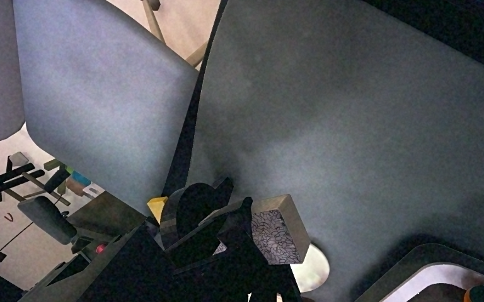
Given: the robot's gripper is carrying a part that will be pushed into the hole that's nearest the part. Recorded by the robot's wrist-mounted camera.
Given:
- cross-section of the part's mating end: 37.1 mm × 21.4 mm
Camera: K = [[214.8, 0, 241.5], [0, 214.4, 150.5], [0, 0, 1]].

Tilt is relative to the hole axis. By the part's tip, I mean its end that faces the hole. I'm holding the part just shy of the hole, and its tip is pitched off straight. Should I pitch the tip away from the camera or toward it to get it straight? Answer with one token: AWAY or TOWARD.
TOWARD
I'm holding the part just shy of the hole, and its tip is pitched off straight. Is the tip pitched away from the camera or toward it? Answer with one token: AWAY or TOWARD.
AWAY
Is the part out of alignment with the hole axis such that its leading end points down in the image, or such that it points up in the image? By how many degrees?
up, 3 deg
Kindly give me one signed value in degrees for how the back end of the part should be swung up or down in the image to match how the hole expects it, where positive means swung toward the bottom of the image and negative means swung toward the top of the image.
-3°
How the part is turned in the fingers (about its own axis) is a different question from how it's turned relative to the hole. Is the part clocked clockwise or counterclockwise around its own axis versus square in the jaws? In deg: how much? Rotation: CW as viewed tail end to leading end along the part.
clockwise, 14 deg
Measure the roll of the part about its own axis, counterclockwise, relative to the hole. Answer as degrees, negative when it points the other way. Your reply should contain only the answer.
-14
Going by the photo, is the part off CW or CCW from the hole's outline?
It's off 14° CW.
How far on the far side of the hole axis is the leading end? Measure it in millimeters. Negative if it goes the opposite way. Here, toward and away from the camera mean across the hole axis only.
-4
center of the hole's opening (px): (208, 221)
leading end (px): (215, 237)
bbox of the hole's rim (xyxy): [190, 197, 223, 247]
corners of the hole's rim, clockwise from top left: (202, 197), (223, 228), (214, 247), (190, 214)
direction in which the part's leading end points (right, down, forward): [-0.77, 0.31, 0.56]
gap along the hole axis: 8 mm
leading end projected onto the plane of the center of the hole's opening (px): (207, 238)
